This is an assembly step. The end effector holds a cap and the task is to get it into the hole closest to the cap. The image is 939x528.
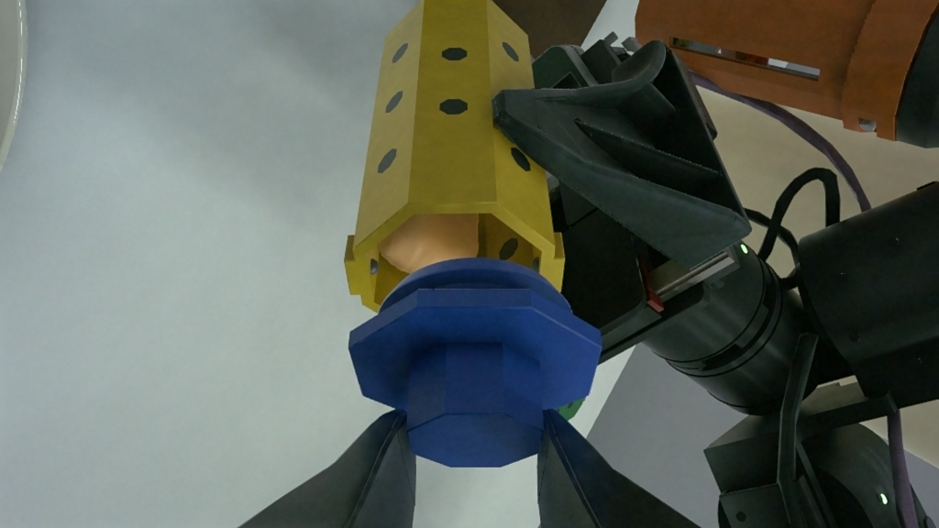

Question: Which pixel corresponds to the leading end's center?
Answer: (475, 308)

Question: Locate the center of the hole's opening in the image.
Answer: (454, 277)

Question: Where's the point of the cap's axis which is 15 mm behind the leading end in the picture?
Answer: (475, 373)

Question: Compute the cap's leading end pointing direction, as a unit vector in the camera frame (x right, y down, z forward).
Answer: [0.00, -0.80, 0.60]

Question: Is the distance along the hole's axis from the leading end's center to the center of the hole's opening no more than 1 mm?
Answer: No

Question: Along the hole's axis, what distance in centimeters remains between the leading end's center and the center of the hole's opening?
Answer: 2.07 cm

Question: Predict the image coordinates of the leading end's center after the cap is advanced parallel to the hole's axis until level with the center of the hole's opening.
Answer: (473, 238)

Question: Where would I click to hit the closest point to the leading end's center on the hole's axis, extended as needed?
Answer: (453, 346)

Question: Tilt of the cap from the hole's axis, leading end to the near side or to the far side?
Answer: Near side

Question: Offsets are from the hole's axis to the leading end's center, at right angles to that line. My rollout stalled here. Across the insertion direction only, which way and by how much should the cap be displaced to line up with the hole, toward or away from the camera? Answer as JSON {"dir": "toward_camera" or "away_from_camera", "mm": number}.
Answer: {"dir": "away_from_camera", "mm": 12.5}

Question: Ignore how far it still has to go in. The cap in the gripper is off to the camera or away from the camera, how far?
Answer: To the camera, 12.5 mm.

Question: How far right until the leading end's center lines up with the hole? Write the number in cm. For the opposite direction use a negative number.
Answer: -0.45

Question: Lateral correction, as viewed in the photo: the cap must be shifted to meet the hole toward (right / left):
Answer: Left
